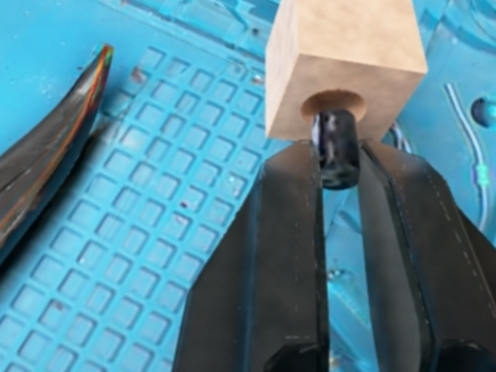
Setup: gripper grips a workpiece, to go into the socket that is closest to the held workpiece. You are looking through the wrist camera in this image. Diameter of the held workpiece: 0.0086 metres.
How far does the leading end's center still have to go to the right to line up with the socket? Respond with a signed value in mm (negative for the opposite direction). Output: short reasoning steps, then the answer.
Leading end at [333, 123], socket at [333, 110]
Gap along the axis ≈ 3.0 mm
Pushed straight in, it lands at [332, 110]
Its miss has a component of 0.9 px to the left
Scale that way ≈ 5.16 px/mm
Offset = 0.9 / 5.16 = 0.2 mm
So: +0.2
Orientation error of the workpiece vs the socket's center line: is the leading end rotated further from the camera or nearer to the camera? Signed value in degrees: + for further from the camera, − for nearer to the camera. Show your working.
Leading end at [333, 123]
10 mm back along its center line: [337, 166]
If it were straight, that would be at [338, 168]
The difference has a component of 1.7 px nearer to the camera
At about 2.88 px/mm, that's 1.7 / 2.88 = 0.6 mm
Its rear end leans asin(0.6 / 10) = 3° that way, so its leading end points further from the camera
So: +3
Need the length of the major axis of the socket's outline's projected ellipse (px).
66 px
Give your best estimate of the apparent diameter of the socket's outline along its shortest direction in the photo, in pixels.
40 px
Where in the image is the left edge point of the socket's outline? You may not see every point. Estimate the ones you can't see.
[300, 113]
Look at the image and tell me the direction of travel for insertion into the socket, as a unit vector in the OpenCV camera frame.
[-0.05, -0.81, 0.59]
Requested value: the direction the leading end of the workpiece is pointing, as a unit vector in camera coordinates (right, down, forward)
[-0.04, -0.77, 0.63]
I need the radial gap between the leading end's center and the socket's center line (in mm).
0.2 mm
